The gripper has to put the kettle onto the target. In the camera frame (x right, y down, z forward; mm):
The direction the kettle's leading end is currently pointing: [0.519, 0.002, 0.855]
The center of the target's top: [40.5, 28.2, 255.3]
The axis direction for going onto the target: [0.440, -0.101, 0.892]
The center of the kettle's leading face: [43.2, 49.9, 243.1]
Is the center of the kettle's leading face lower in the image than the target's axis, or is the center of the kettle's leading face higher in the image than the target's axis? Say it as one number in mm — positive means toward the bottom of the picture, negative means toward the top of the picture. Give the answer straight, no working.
20.1
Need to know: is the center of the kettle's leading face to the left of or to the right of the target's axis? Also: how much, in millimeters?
8.9 mm right
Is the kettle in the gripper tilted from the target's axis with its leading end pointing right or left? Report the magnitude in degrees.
5 degrees right
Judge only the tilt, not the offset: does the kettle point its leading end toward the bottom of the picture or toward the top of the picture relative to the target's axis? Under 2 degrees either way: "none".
down
